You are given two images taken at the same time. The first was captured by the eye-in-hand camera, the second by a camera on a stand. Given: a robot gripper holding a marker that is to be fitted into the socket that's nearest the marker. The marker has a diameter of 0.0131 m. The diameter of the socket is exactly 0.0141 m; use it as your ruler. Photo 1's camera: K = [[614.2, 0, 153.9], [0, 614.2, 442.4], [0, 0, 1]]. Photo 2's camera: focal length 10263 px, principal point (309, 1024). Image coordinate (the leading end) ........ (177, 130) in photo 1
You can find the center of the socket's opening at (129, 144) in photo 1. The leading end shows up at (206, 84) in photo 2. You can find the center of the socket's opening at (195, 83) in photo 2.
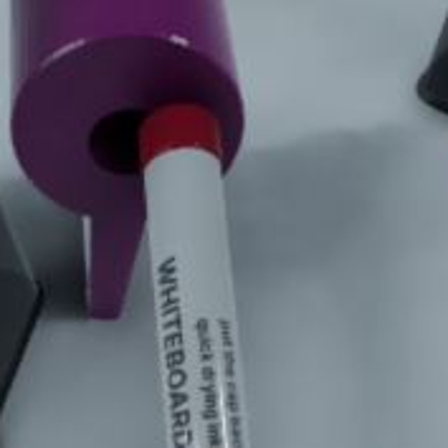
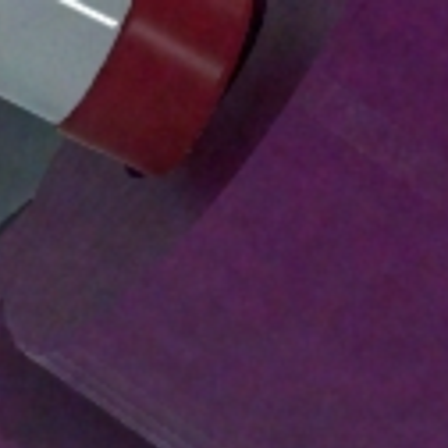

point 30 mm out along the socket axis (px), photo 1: (143, 295)
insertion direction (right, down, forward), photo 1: [-0.09, -0.94, 0.33]
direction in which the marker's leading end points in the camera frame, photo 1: [-0.08, -0.98, 0.15]
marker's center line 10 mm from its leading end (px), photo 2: (60, 13)
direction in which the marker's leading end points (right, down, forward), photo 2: [0.88, 0.41, 0.24]
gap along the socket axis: 1.9 mm
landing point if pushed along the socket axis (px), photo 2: (231, 102)
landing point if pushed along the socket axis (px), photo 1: (176, 121)
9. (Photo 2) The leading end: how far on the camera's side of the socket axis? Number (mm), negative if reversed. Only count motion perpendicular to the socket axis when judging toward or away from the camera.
9.0
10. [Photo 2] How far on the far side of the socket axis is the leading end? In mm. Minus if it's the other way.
-9.0
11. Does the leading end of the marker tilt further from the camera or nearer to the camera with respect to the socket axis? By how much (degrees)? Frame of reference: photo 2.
4.8° nearer
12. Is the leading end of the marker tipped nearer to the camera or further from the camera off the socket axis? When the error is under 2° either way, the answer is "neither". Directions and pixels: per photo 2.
nearer
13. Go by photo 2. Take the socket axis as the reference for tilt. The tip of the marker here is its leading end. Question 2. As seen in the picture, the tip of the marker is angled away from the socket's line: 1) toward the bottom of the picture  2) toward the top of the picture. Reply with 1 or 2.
2
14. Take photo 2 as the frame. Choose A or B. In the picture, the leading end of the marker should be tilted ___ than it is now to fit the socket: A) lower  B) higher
A
